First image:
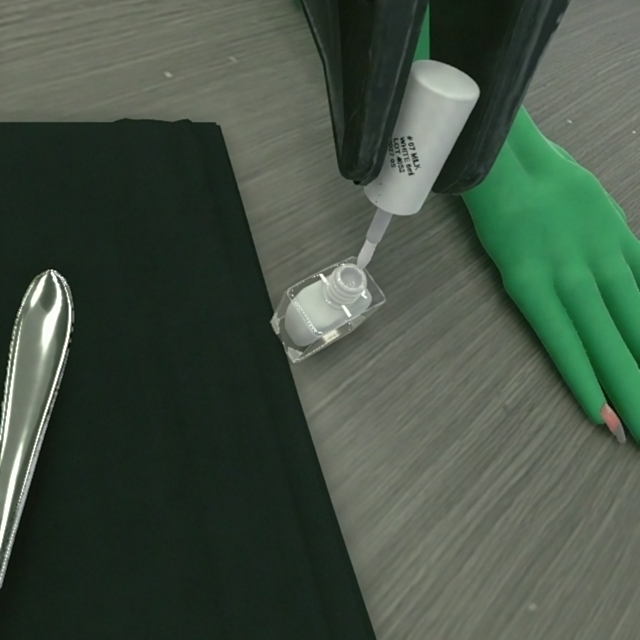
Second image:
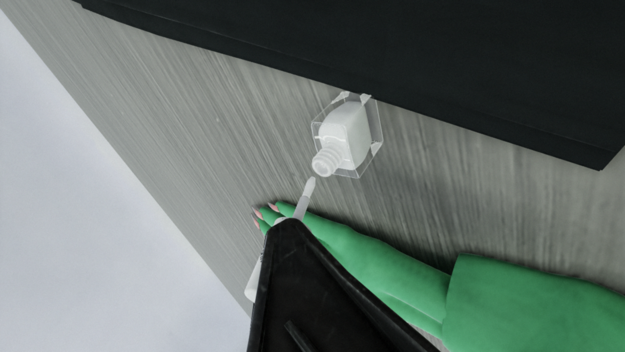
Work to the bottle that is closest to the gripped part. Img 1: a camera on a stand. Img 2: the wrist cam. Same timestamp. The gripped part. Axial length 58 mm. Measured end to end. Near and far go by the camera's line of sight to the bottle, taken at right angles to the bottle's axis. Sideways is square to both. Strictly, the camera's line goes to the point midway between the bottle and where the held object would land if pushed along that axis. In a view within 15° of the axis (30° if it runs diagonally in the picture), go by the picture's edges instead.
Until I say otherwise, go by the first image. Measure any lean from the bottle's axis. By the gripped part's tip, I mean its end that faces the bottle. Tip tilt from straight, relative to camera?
11° toward the camera.

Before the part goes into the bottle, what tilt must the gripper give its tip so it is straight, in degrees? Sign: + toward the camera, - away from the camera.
-11°

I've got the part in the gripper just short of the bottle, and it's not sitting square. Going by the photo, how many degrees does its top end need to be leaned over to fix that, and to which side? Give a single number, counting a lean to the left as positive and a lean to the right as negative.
-10°

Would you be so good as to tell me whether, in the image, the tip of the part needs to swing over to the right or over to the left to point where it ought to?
It needs to swing 10° over to the left.
